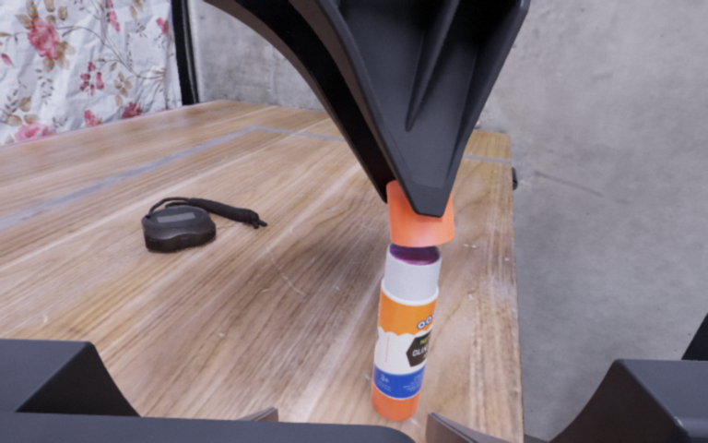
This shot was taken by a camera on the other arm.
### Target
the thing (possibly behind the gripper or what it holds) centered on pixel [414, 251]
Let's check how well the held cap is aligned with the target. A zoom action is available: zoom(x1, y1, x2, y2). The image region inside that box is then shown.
zoom(350, 190, 470, 310)
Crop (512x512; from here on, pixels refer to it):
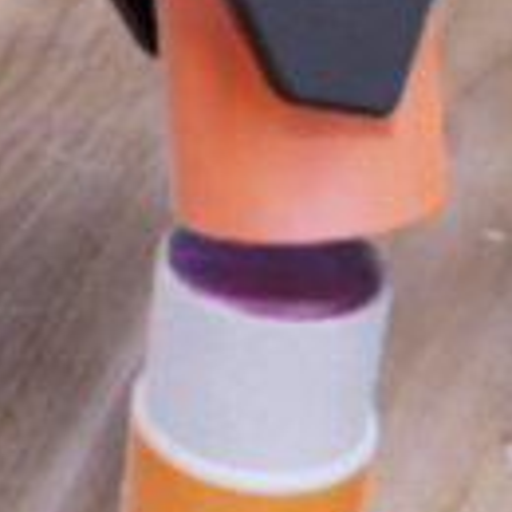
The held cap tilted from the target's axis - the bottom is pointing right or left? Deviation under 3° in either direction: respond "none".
Right
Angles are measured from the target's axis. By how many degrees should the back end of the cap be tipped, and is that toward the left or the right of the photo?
11.8°, toward the right.
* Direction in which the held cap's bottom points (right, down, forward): [0.11, 0.97, 0.23]
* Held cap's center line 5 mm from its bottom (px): [303, 153]
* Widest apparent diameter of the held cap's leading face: 273 px
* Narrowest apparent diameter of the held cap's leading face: 78 px
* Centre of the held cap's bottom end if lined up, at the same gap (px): [285, 184]
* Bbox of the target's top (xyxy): [157, 203, 394, 324]
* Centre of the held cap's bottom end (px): [307, 201]
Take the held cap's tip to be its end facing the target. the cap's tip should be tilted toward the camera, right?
no
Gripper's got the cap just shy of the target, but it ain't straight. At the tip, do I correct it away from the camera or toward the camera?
Away
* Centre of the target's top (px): [274, 259]
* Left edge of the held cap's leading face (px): [173, 208]
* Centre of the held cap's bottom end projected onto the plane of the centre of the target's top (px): [296, 278]
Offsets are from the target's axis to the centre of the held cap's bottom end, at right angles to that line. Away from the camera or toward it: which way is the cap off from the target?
toward
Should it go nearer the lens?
No
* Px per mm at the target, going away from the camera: 4.8
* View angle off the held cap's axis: 73.3°
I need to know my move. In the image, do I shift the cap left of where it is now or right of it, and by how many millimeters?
Left of it, 2.4 mm
